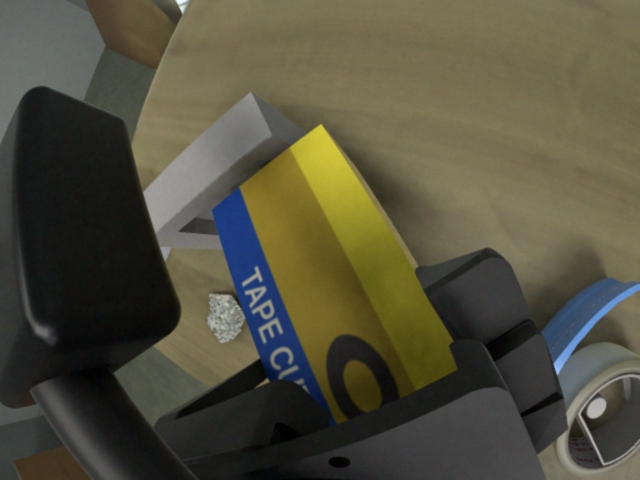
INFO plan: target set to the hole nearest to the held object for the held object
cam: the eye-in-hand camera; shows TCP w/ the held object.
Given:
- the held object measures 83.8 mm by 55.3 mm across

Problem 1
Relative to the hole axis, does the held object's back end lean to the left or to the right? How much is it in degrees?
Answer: left, 1°
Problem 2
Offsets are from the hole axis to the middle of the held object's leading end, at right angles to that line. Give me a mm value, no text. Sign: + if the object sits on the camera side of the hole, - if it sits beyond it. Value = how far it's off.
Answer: 19.8
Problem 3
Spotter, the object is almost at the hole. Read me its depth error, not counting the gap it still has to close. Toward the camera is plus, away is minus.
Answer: +19.8 mm
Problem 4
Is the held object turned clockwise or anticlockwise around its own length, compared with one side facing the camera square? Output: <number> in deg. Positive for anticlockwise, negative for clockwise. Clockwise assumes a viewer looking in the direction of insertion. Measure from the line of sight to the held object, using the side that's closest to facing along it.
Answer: 18
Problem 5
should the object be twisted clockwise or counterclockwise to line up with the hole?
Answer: counterclockwise
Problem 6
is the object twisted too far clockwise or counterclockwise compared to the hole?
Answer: clockwise
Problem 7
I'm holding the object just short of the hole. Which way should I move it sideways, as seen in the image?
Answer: Left.
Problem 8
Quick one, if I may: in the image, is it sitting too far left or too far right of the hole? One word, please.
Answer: right
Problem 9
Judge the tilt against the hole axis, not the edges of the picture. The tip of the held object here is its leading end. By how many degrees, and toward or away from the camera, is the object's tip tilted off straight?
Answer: 13 degrees, away from the camera.
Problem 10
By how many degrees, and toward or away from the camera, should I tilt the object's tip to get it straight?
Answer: 13 degrees, toward the camera.
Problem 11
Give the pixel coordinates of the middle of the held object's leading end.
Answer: (287, 186)
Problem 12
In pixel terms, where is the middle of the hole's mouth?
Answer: (244, 204)
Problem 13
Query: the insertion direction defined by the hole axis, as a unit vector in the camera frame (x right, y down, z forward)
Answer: [-0.43, -0.88, 0.23]
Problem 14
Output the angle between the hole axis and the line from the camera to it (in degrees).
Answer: 65°
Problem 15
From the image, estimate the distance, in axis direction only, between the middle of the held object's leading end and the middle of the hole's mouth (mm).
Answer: 10.1 mm
